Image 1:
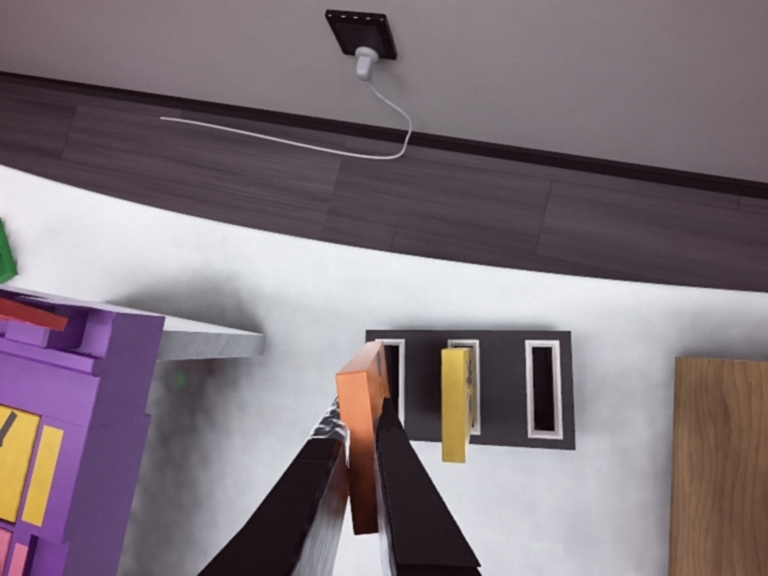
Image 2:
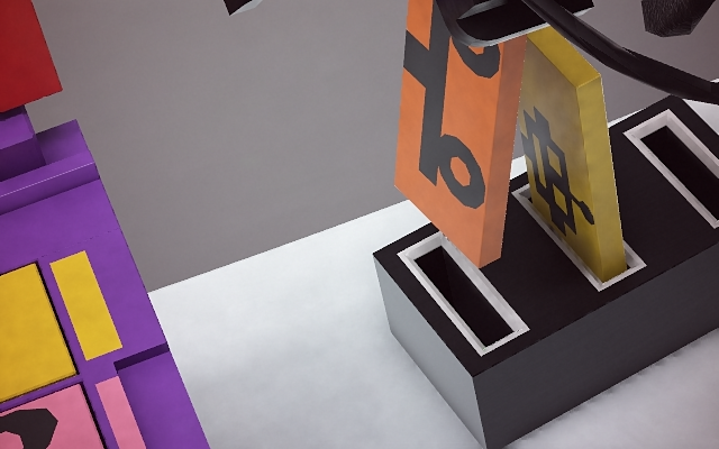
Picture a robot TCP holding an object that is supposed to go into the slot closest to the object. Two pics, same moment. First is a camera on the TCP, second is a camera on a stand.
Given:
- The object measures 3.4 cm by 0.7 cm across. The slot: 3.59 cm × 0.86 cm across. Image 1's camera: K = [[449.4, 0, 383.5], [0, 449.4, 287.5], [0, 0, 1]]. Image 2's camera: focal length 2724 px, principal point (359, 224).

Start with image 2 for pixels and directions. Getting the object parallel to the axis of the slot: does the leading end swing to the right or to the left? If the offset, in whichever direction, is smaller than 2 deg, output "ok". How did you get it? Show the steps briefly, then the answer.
Leading end at (446, 221)
50 mm back along its center line: (461, 70)
If it were straight, that would be at (417, 76)
The difference has a component of 44.5 px to the right
At about 4.37 px/mm, that's 44.5 / 4.37 = 10.2 mm
Its rear end leans asin(10.2 / 50) = 12° that way, so its leading end points to the left
=> Right
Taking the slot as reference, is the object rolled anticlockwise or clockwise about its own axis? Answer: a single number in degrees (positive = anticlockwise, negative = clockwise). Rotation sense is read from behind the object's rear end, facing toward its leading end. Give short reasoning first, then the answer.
Across its leading end, its midline runs from (435, 227) to (458, 215)
Matched to the slot, that would run from (434, 225) to (459, 216)
So it's rolled about 7° anticlockwise
=> 7
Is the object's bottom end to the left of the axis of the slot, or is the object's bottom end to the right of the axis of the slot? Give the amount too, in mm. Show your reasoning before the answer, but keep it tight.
Leading end at (446, 221), slot at (462, 290)
Gap along the axis ≈ 23.1 mm
Pushed straight in, it lands at (459, 283)
Its miss has a component of 1.2 px to the left
Scale that way ≈ 4.03 px/mm
Offset = 1.2 / 4.03 = 0.3 mm
=> 0.3 mm left
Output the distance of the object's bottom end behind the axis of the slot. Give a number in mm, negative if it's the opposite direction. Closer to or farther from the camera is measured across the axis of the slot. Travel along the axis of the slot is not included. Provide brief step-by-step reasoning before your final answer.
Image 2: leading end at (446, 221), slot at (462, 290)
Image 1: leading end at (379, 382), slot at (389, 383)
Let g be the gap along the axis, d the offset away from image 2's camera, and s the offset to the right in image 2
s ≈ -0.3 mm
In image 2 it looks 17.3 mm out along the axis: 0.66 g + 0.75 d = 17.3
In image 1 it looks 3.6 mm out along the axis: 0.22 g - 0.68 d - 0.7 s = 3.6
Solving: g = 23.3 mm, d = 2.6 mm
=> 2.6
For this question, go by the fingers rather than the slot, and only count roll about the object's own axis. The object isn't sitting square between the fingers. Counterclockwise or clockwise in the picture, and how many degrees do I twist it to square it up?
Clockwise, 8°
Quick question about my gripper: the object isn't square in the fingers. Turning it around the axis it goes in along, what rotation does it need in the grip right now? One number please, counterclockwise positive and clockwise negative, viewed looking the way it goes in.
-8°
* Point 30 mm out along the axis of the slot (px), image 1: (373, 390)
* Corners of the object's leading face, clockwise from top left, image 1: (366, 342), (383, 340), (393, 422), (376, 424)
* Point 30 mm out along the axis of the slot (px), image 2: (445, 210)
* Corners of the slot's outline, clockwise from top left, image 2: (406, 254), (442, 235), (519, 328), (482, 348)
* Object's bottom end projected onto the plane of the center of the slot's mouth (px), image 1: (391, 378)
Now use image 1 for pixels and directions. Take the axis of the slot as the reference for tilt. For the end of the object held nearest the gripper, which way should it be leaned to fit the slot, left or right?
left
